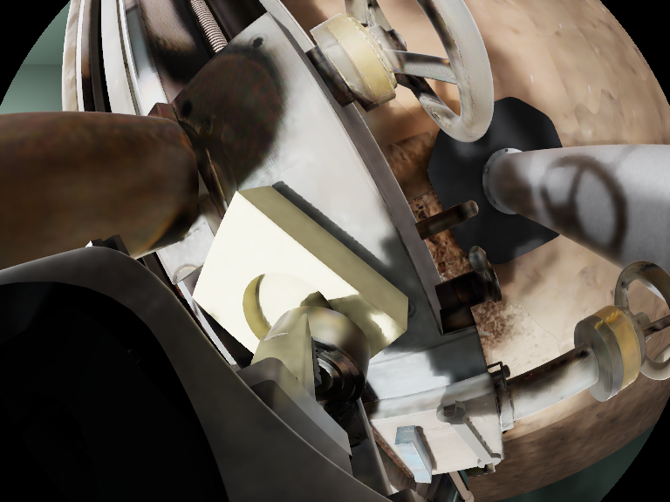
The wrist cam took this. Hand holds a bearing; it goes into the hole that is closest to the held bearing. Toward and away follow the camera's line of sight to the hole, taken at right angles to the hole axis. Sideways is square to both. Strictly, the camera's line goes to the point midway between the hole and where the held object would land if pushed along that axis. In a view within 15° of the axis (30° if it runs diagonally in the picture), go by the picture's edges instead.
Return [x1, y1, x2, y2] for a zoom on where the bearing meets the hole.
[190, 160, 520, 490]
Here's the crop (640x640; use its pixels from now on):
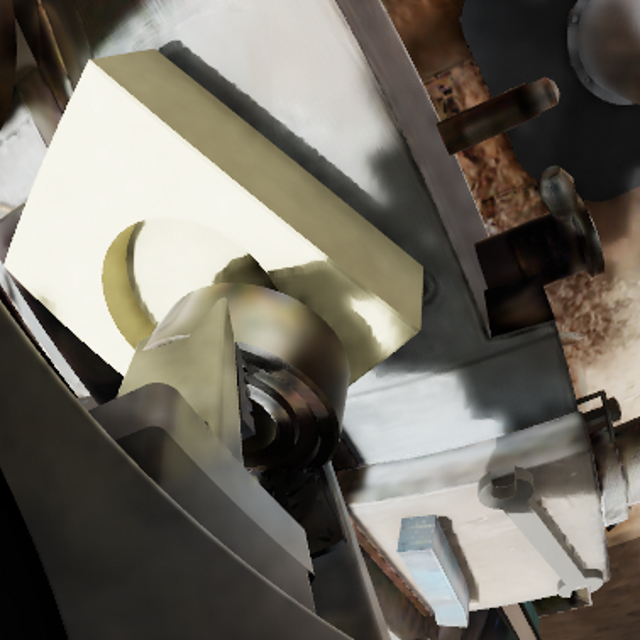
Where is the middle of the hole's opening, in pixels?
x=187, y=312
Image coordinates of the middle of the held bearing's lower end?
x=252, y=363
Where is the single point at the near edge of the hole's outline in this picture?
x=229, y=237
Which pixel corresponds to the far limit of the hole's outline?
x=156, y=368
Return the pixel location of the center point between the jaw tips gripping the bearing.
x=235, y=395
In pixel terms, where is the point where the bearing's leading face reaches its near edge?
x=299, y=298
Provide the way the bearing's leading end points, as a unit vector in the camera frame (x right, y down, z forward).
[0.21, -0.33, 0.92]
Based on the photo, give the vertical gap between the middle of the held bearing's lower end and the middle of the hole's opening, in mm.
3
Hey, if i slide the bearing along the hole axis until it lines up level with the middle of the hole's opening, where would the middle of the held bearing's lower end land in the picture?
x=256, y=355
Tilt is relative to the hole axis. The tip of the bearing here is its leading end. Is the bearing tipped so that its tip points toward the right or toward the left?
Its tip points toward the left.
